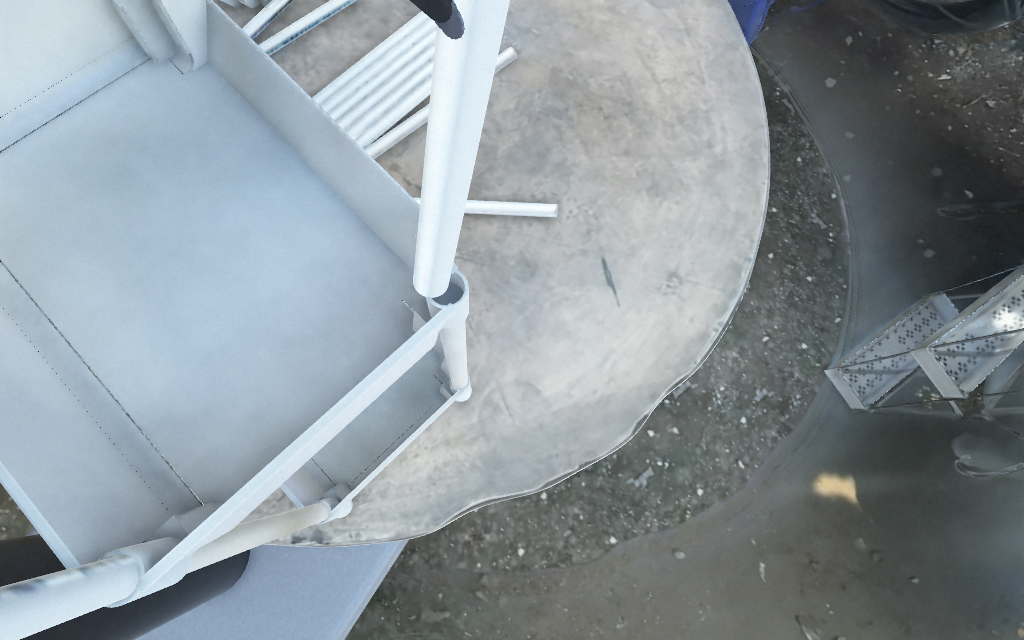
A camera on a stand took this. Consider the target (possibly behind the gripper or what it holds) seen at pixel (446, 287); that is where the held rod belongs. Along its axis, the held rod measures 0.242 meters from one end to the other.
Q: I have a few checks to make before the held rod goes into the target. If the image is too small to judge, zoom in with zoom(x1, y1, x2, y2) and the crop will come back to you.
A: zoom(360, 190, 510, 340)
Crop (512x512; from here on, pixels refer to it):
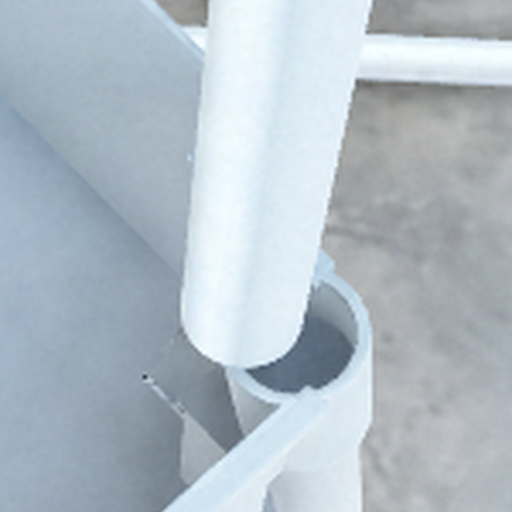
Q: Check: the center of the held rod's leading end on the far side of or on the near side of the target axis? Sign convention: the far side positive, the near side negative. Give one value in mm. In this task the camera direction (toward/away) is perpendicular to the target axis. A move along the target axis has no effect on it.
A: 2
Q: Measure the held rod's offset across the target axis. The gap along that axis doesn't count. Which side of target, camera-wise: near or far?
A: Far.
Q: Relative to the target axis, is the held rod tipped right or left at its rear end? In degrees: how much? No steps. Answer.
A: right, 10°
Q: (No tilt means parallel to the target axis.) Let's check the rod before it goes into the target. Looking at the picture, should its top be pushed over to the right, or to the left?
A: Left
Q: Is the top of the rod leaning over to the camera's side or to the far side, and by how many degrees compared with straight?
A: To the far side, 9 degrees.
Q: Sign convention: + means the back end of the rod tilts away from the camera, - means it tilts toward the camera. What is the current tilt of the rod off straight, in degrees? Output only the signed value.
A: +9
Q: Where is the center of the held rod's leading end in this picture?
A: (241, 315)
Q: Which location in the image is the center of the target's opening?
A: (294, 333)
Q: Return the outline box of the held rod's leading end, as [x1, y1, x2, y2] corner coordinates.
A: [180, 263, 302, 368]
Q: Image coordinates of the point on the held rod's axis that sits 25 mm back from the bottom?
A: (259, 198)
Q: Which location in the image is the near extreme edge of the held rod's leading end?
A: (252, 368)
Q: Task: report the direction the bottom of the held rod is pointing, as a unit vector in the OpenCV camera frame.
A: [-0.21, 0.43, 0.88]
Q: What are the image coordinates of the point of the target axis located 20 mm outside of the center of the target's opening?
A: (286, 274)
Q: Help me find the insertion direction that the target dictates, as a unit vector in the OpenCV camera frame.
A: [-0.07, 0.26, 0.96]
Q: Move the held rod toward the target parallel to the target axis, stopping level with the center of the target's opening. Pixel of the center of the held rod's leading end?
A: (244, 326)
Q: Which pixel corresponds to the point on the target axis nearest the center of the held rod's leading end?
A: (293, 322)
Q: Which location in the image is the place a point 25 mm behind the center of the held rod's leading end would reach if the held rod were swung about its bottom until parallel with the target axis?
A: (223, 236)
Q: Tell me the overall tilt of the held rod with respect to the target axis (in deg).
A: 14°
